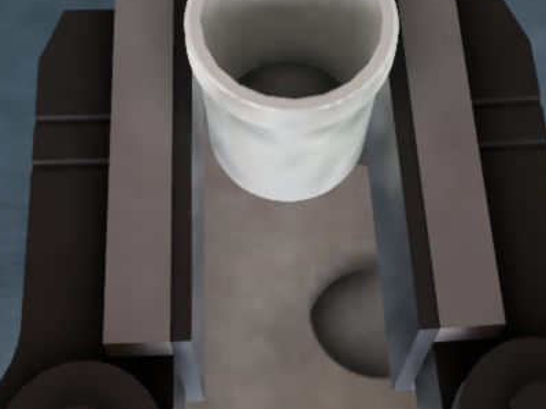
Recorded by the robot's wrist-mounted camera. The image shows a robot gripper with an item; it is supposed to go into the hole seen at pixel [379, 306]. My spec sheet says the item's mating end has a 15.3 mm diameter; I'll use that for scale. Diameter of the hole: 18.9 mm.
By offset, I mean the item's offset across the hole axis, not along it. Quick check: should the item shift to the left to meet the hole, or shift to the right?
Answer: It should shift to the right.
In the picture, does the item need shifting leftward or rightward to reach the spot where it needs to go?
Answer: It needs shifting rightward.
